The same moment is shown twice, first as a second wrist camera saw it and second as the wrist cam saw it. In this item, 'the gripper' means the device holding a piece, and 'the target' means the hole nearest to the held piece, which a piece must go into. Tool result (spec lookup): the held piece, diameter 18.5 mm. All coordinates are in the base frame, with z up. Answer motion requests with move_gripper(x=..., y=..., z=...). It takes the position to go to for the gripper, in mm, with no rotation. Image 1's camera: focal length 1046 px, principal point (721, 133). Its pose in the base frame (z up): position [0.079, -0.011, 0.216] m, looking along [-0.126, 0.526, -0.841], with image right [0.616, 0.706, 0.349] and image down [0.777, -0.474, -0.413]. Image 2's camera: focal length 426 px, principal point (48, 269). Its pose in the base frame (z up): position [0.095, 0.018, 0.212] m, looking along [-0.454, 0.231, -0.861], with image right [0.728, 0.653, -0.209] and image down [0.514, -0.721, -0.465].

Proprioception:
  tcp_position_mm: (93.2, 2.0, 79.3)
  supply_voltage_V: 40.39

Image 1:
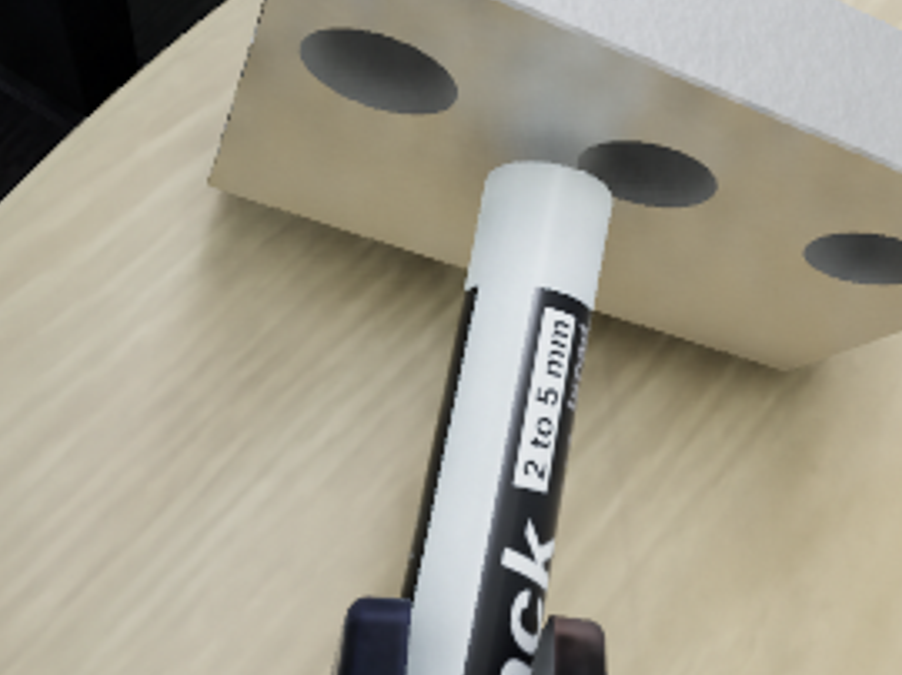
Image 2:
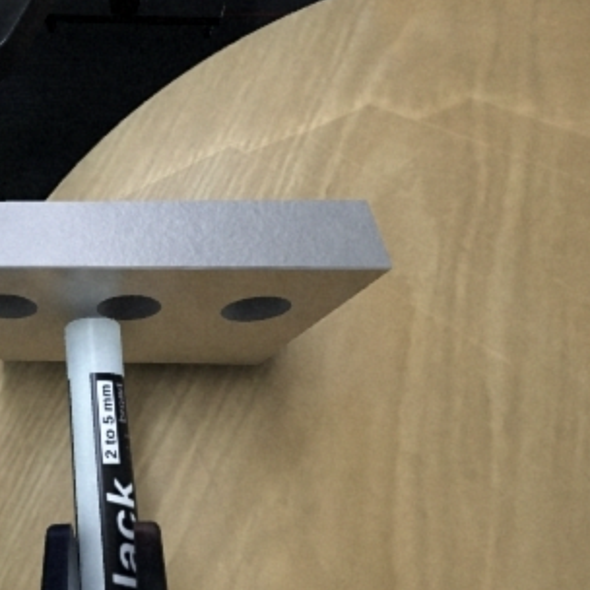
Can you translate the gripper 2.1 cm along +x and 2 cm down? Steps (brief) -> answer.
Now at (93.2, 2.0, 79.3)
Move by (21.0, 0.0, -20.0)
x: 93.2 + 21.0 = 114.2
y: 2.0 + 0.0 = 2.0
z: 79.3 - 20.0 = 59.3
Answer: move_gripper(x=114.2, y=2.0, z=59.3)
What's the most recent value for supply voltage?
40.39 V
